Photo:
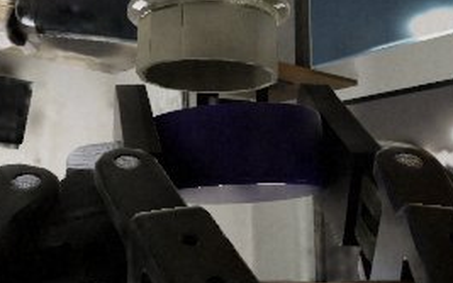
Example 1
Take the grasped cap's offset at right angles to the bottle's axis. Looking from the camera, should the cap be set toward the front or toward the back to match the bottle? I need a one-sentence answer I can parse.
It should be set toward the back.
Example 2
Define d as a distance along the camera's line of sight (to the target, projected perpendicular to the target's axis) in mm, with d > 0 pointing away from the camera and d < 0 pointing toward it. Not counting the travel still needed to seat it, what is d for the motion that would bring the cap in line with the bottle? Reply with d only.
6.1
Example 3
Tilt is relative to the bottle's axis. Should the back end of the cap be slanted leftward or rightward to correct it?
It should be slanted leftward.
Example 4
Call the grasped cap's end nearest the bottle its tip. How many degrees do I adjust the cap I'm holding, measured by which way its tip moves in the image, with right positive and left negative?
5°
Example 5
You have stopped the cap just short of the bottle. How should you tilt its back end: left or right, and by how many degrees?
Left, 5°
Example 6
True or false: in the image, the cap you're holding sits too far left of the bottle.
False
